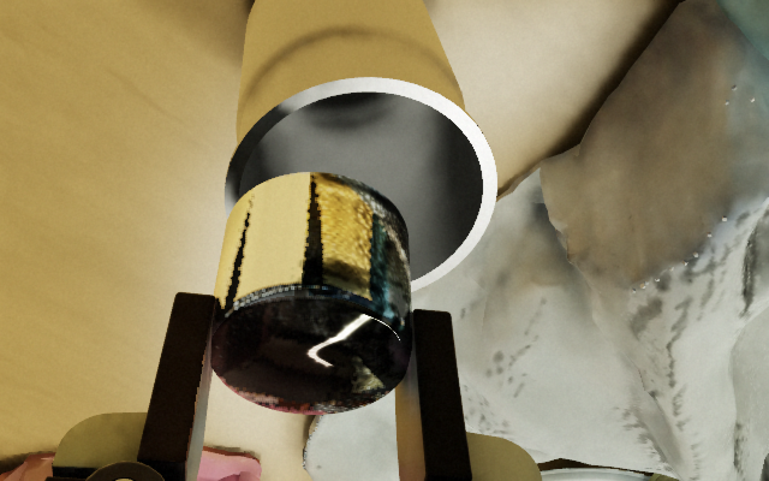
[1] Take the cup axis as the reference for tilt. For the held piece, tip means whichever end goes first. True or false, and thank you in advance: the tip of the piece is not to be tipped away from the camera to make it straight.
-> False
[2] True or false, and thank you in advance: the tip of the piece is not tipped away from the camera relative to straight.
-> True
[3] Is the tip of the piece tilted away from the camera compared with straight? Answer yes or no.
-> no
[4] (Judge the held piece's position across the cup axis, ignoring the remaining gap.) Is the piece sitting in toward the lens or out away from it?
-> out
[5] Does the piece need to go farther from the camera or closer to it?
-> Closer to the camera, by 2.3 mm.
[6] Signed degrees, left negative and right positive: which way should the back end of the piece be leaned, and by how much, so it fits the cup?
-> +5.7°
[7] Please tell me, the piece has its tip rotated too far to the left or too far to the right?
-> Too far to the right.
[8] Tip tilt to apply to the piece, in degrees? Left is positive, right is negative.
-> +5.7°
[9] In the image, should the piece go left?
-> No
